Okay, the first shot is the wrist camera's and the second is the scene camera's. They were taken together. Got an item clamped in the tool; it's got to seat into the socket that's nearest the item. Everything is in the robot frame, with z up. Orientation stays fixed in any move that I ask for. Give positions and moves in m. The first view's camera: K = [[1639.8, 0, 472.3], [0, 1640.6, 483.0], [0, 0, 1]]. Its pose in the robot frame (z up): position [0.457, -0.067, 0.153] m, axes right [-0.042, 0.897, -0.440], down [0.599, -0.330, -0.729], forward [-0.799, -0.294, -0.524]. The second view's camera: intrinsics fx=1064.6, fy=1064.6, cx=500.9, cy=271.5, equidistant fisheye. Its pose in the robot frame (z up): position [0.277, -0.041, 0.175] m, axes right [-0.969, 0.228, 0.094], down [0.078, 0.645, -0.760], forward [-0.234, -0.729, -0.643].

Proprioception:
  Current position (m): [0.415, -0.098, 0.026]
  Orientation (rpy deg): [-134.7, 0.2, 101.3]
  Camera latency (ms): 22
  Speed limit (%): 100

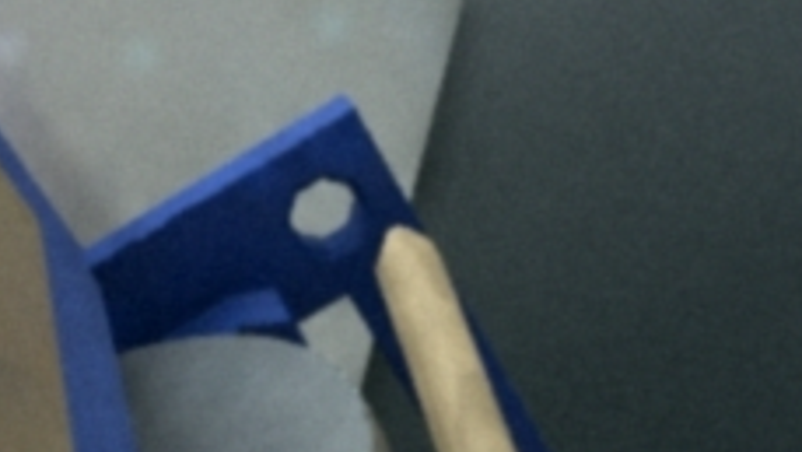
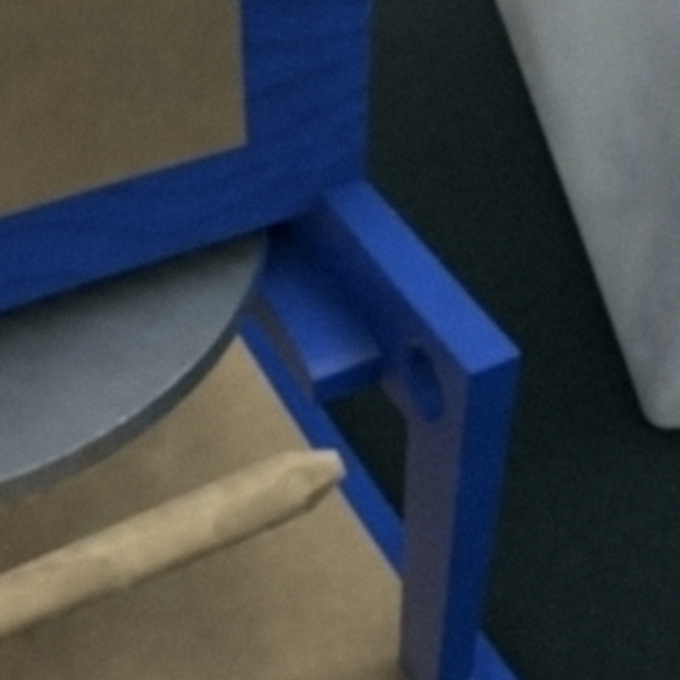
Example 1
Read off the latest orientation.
[-134.7, 0.2, 101.3]

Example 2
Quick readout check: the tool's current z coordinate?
0.026 m
